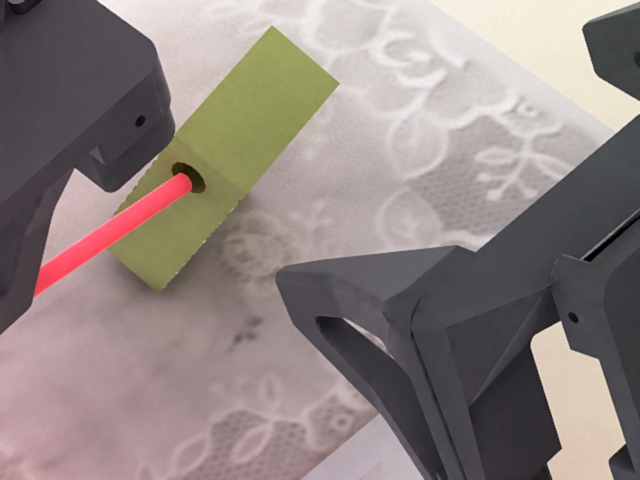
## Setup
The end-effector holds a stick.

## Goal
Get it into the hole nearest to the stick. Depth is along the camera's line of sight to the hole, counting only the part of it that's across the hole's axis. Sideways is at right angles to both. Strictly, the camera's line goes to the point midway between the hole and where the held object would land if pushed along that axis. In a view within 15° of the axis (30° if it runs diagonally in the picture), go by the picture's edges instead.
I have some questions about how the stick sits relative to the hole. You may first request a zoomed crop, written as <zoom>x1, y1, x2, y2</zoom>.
<zoom>90, 130, 230, 270</zoom>
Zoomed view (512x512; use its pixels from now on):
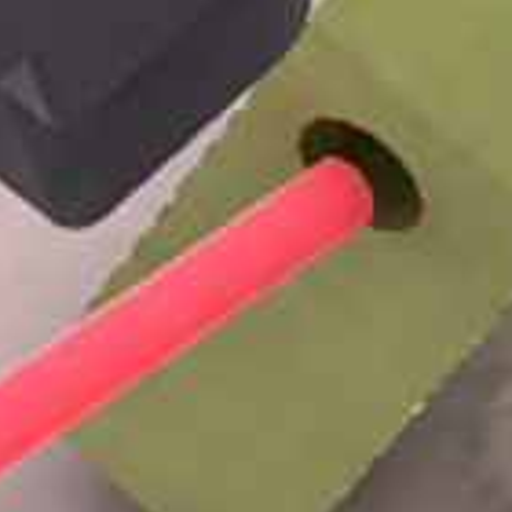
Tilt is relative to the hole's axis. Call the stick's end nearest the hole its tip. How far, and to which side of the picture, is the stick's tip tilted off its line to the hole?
13° to the right
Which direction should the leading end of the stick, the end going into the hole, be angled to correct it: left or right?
left
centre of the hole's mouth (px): x=360, y=175
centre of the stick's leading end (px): x=351, y=186
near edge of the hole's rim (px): x=386, y=145
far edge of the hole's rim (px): x=334, y=204
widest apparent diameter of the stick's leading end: 76 px
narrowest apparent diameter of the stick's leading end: 35 px
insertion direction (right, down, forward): [0.53, -0.66, 0.53]
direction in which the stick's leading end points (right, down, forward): [0.70, -0.51, 0.50]
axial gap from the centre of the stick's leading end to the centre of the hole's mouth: 1 mm
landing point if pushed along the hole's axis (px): x=363, y=173
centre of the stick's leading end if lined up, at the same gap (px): x=348, y=188
